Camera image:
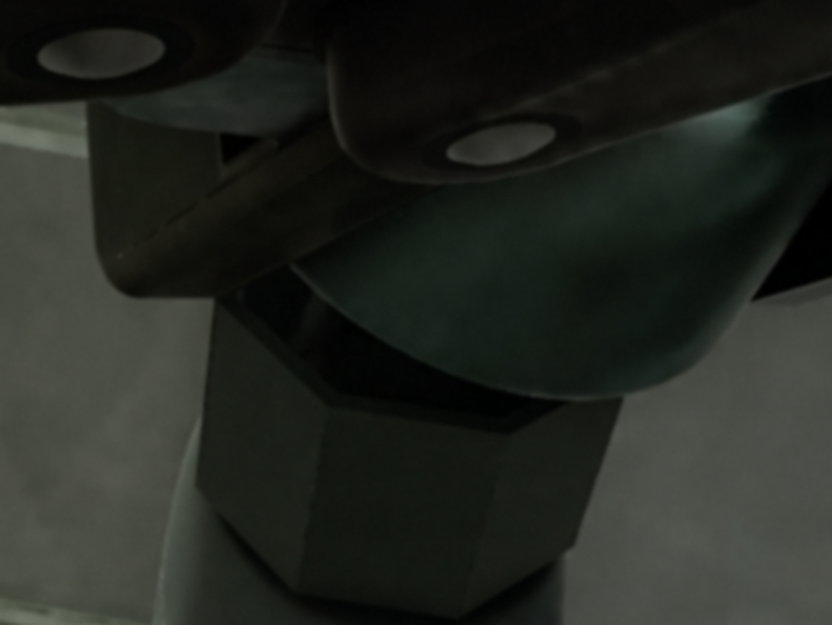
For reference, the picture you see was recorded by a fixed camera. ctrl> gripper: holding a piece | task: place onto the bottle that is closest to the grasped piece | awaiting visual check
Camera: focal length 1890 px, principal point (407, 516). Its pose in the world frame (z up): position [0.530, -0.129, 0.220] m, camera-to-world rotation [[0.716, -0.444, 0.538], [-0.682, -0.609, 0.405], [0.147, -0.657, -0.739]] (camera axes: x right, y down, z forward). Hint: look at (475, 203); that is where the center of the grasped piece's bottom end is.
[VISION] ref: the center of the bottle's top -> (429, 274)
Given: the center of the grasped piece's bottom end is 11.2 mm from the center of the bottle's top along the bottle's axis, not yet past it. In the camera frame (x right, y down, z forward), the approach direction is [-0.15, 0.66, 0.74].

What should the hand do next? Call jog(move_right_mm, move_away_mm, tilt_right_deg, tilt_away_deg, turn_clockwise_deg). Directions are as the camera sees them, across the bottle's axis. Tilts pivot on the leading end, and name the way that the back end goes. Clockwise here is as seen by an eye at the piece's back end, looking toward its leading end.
jog(-2.1, 5.3, -12, -2, 0)
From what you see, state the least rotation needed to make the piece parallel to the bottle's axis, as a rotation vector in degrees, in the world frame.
[-8, -9, 0]
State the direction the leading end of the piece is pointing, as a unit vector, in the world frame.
[-0.15, 0.14, -0.98]
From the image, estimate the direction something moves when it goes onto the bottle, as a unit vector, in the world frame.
[0.00, 0.00, -1.00]
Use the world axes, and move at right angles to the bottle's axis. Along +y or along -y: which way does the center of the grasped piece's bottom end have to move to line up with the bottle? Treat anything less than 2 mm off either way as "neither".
+y
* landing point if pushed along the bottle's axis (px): (447, 330)
